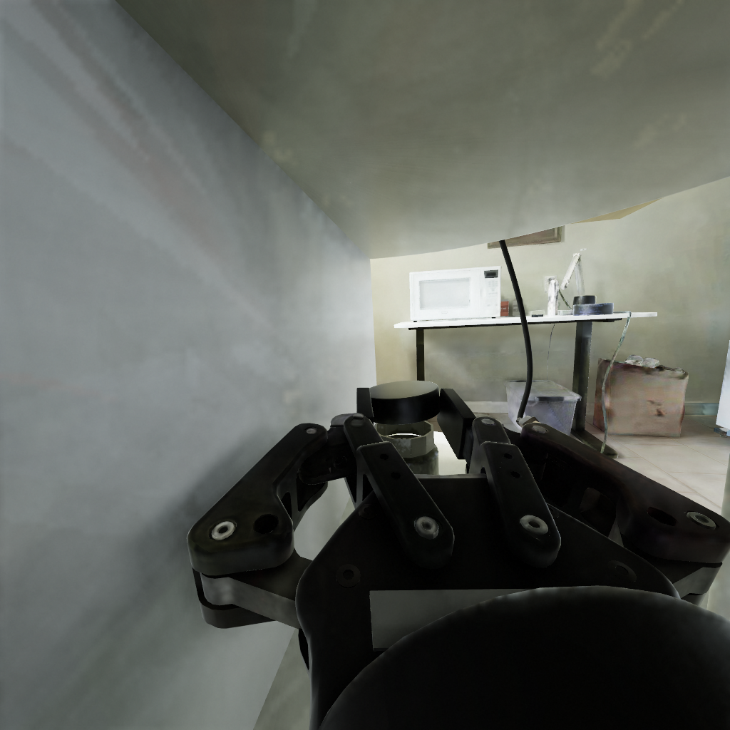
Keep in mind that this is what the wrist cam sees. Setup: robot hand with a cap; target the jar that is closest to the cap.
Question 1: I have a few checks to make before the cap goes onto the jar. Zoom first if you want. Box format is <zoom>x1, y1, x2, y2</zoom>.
<zoom>330, 350, 460, 480</zoom>
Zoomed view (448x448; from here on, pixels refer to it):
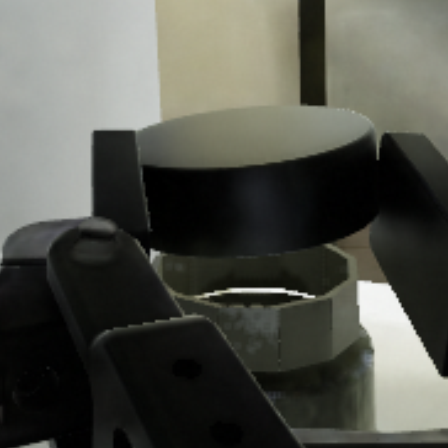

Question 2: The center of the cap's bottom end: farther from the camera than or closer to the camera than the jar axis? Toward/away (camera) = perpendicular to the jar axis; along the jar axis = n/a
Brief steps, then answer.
Leading end at (249, 214), jar at (252, 266)
Gap along the axis ≈ 13.2 mm
Pushed straight on, it lands at (252, 287)
Its miss has a component of 20.8 px closer to the camera
Scale that way ≈ 2.1 px/mm
Offset = 20.8 / 2.1 = 9.9 mm
Final answer: closer

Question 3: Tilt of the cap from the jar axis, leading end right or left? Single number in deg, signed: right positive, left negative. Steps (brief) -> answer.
Leading end at (249, 214)
10 mm back along its center line: (243, 158)
If it were straight, that would be at (247, 157)
The difference has a component of 4.5 px left
At about 5.9 px/mm, that's 4.5 / 5.9 = 0.8 mm
Its upper end leans asin(0.8 / 10) = 5° that way, so its leading end points right
Final answer: +5

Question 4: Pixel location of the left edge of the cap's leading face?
(122, 225)

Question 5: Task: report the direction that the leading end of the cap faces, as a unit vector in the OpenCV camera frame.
[0.13, 0.98, 0.14]

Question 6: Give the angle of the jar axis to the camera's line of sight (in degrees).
69
